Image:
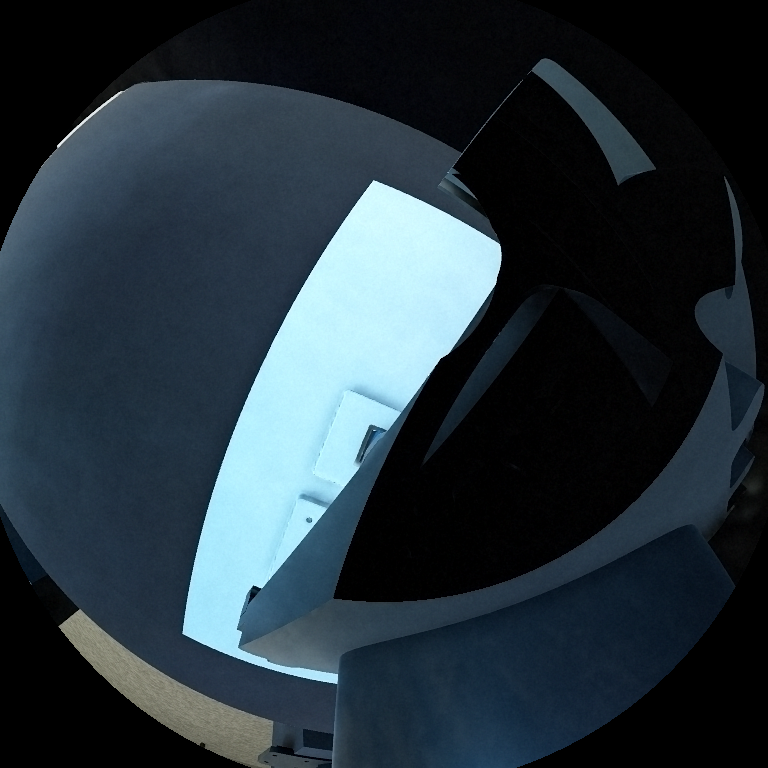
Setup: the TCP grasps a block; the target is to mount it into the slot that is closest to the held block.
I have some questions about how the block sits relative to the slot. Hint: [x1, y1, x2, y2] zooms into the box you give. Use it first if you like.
[310, 390, 410, 490]
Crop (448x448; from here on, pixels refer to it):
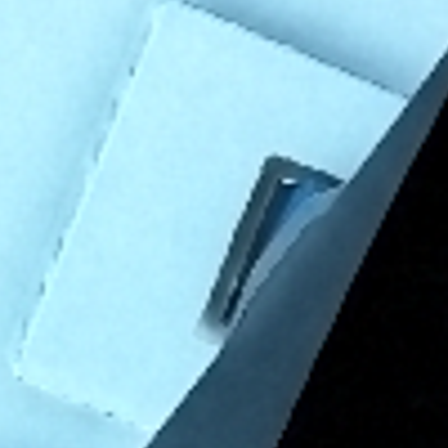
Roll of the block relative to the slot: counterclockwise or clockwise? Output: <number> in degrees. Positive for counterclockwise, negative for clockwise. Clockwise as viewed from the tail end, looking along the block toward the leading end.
-3
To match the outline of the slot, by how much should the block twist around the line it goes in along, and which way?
Anticlockwise, 3°.
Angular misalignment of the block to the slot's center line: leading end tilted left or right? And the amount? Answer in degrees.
Hard to tell from this view: somewhere between 12° left and 23° right. A closer look or another angle would help.
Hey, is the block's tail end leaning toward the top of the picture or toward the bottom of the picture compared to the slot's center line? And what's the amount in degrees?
Can't tell exactly from this view: somewhere between 9° up and 26° down. A closer look or another angle would help.
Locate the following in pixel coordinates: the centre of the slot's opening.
[277, 261]
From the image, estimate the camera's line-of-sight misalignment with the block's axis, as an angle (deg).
17°
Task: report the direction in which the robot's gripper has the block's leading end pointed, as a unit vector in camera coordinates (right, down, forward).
[-0.27, 0.05, 0.96]
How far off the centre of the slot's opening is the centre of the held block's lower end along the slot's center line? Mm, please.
Hard to tell from nearly end-on: probably 0 to 8 mm. A side view would settle it.
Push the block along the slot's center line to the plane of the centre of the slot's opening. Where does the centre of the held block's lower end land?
[280, 263]
